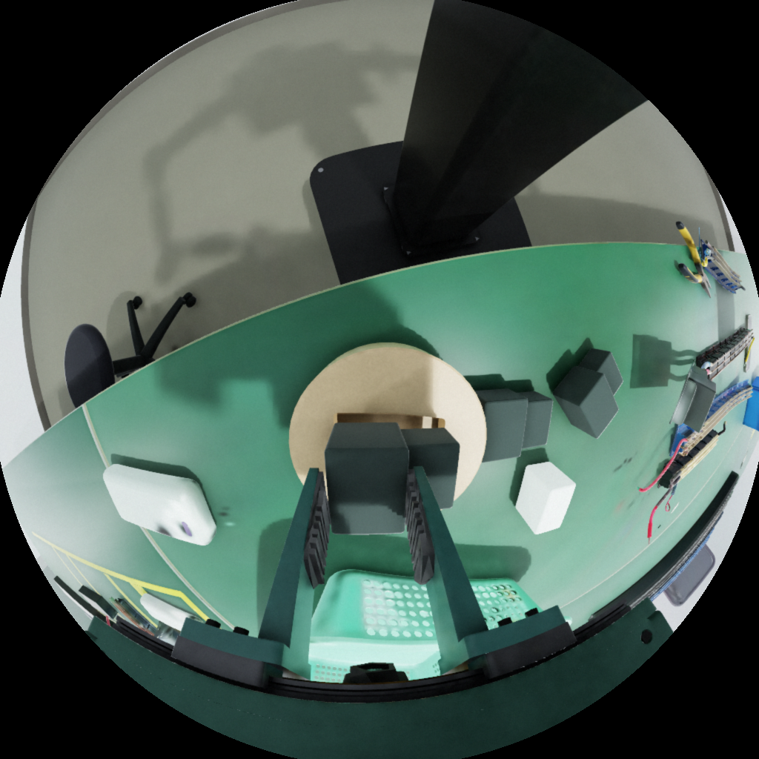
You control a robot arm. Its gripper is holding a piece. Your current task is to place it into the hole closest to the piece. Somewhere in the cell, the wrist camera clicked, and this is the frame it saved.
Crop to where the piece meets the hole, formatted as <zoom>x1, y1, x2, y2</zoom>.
<zoom>300, 350, 480, 530</zoom>
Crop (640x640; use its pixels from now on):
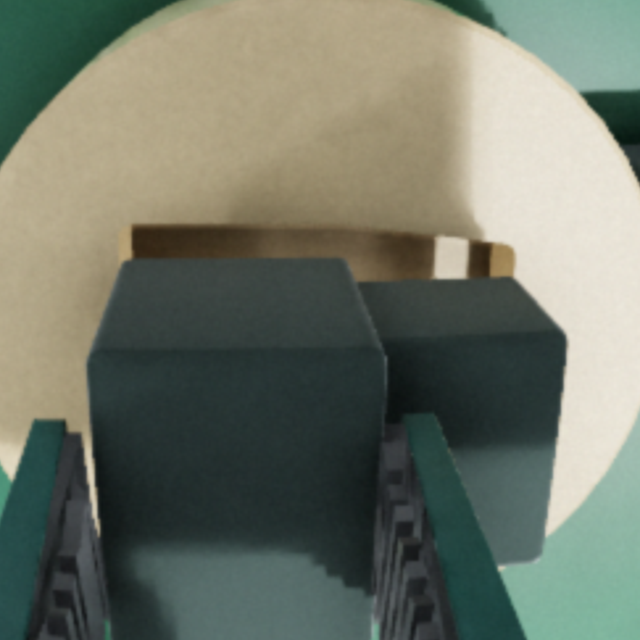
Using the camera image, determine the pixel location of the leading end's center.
(321, 391)
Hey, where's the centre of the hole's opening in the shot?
(319, 360)
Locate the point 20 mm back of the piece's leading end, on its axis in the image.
(334, 451)
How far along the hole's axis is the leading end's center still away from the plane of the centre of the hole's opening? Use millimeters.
11.0 mm
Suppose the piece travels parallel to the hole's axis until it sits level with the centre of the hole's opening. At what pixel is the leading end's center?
(316, 360)
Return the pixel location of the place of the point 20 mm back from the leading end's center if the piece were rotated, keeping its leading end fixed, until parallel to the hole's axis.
(331, 459)
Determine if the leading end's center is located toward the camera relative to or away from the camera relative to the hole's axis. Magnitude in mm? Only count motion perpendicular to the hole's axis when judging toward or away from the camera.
0.2 mm toward
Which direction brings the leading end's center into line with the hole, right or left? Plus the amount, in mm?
0.4 mm right
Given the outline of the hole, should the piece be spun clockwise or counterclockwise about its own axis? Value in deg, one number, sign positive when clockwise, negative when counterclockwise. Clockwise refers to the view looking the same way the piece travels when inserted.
0
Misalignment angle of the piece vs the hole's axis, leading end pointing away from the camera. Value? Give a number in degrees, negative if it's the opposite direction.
4
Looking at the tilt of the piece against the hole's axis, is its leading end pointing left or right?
left
